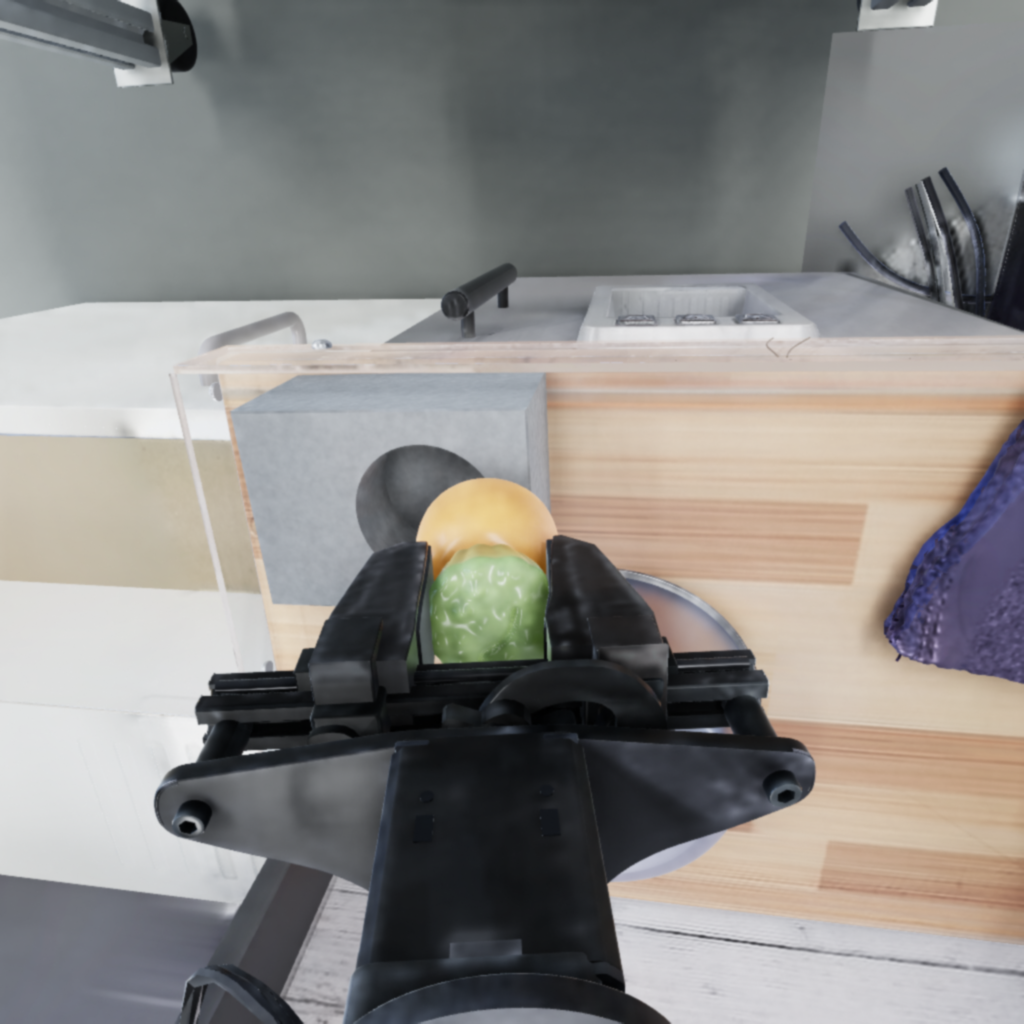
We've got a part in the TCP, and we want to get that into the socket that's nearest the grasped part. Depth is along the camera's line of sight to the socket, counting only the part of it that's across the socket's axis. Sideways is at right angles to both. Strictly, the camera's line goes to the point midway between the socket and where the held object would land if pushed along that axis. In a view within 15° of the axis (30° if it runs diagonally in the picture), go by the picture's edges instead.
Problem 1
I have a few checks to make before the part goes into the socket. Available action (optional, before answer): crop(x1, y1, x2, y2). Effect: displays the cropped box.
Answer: crop(190, 220, 750, 780)
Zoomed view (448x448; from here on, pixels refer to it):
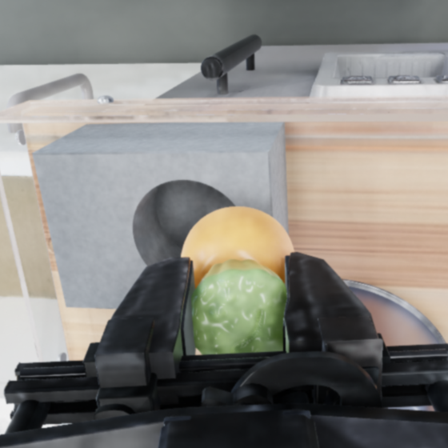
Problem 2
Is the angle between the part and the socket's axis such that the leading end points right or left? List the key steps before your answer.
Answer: Leading end at (237, 256)
30 mm back along its center line: (238, 301)
If it were straight, that would be at (219, 302)
The difference has a component of 17.0 px right
At about 3.44 px/mm, that's 17.0 / 3.44 = 4.9 mm
Its back end leans asin(4.9 / 30) = 9° that way, so its leading end points left
=> left
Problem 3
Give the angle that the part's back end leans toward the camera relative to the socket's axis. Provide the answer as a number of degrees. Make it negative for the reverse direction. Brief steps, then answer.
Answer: Leading end at (237, 256)
30 mm back along its center line: (238, 301)
If it were straight, that would be at (219, 302)
The difference has a component of 8.4 px toward the camera
At about 2.93 px/mm, that's 8.4 / 2.93 = 2.9 mm
Its back end leans asin(2.9 / 30) = 6° that way, so its leading end points away from the camera
=> 6
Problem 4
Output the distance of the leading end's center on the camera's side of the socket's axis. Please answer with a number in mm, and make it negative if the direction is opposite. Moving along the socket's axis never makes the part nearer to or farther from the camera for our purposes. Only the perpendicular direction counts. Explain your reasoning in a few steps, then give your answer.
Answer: Leading end at (237, 256), socket at (189, 236)
Gap along the axis ≈ 13.5 mm
Pushed straight in, it lands at (244, 240)
Its miss has a component of 22.9 px toward the camera
Scale that way ≈ 2.44 px/mm
Offset = 22.9 / 2.44 = 9.4 mm
=> 9.4
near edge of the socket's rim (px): (213, 187)
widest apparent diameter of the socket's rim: 119 px
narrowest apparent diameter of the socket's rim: 104 px
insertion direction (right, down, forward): [0.15, -0.40, 0.90]
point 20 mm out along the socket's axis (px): (173, 261)
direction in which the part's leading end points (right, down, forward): [-0.04, -0.40, 0.92]
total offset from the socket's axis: 20.7 mm
